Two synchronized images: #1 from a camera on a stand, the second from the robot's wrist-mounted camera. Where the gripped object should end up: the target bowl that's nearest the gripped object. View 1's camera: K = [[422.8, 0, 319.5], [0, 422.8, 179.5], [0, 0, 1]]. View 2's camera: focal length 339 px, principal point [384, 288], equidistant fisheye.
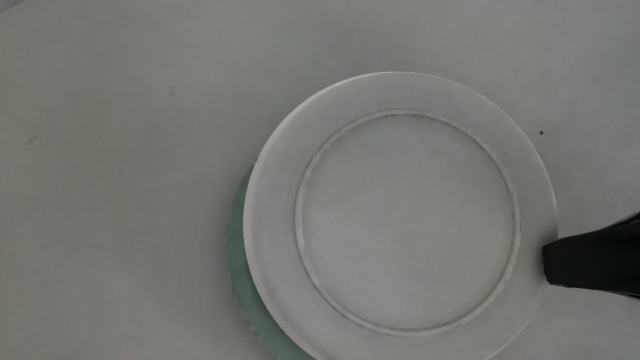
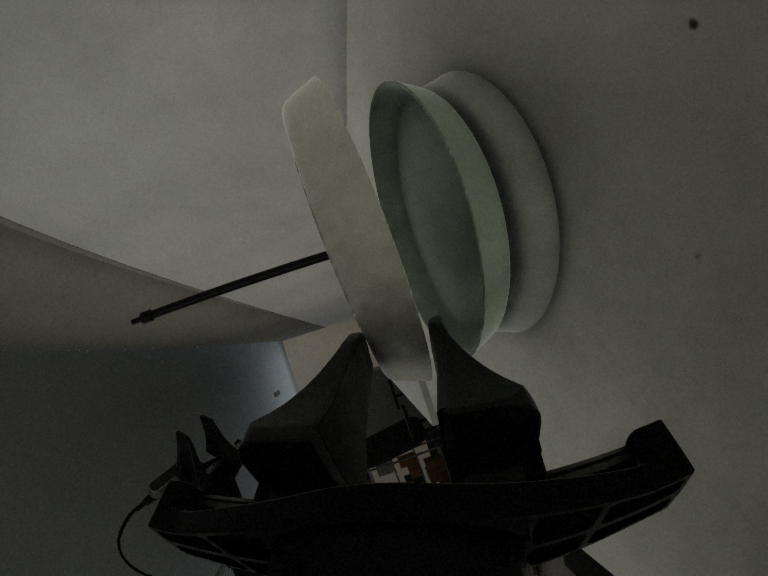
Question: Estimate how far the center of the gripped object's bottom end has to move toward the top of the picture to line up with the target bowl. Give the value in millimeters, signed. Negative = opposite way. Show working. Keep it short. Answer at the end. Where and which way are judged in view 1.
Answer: Leading end at [399, 220], target bowl at [366, 240]
Gap along the axis ≈ 31.4 mm
Pushed straight on, it lands at [388, 227]
Its miss has a component of 13.7 px toward the top of the picture
Scale that way ≈ 1.51 px/mm
Offset = 13.7 / 1.51 = 9.1 mm
Answer: -9.1
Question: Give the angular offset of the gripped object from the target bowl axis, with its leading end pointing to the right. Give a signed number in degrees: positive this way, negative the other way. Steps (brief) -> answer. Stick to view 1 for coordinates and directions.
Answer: Leading end at [399, 220]
20 mm back along its center line: [406, 219]
If it were straight, that would be at [407, 215]
The difference has a component of 0.9 px to the left
At about 1.81 px/mm, that's 0.9 / 1.81 = 0.5 mm
Its rear end leans asin(0.5 / 20) = 1° that way, so its leading end points to the right
Answer: 1
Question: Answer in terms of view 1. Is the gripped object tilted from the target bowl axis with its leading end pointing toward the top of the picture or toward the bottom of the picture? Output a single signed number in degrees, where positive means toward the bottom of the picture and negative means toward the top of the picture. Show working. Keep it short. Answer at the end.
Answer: Leading end at [399, 220]
20 mm back along its center line: [406, 219]
If it were straight, that would be at [407, 215]
The difference has a component of 3.4 px toward the bottom of the picture
At about 1.81 px/mm, that's 3.4 / 1.81 = 1.9 mm
Its rear end leans asin(1.9 / 20) = 5° that way, so its leading end points toward the top of the picture
Answer: -5
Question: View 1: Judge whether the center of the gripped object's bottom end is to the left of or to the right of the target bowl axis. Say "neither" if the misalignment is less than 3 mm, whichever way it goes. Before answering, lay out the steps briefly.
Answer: Leading end at [399, 220], target bowl at [366, 240]
Gap along the axis ≈ 31.4 mm
Pushed straight on, it lands at [388, 227]
Its miss has a component of 22.1 px to the right
Scale that way ≈ 1.5 px/mm
Offset = 22.1 / 1.5 = 14.7 mm
Answer: right
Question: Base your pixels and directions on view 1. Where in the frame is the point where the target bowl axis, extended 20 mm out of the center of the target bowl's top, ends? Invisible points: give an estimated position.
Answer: [371, 237]
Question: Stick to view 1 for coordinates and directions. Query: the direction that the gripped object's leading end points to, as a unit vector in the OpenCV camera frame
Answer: [-0.02, 0.14, 0.99]
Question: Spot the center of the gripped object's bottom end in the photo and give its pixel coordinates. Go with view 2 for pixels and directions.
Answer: [367, 230]
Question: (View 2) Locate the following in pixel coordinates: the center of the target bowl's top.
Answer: [412, 223]
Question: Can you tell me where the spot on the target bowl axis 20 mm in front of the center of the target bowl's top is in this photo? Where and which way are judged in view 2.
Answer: [383, 232]
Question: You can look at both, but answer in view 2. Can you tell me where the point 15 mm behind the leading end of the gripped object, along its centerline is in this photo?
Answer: [343, 239]
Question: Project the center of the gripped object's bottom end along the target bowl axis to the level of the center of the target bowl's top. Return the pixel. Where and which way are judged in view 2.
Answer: [417, 216]
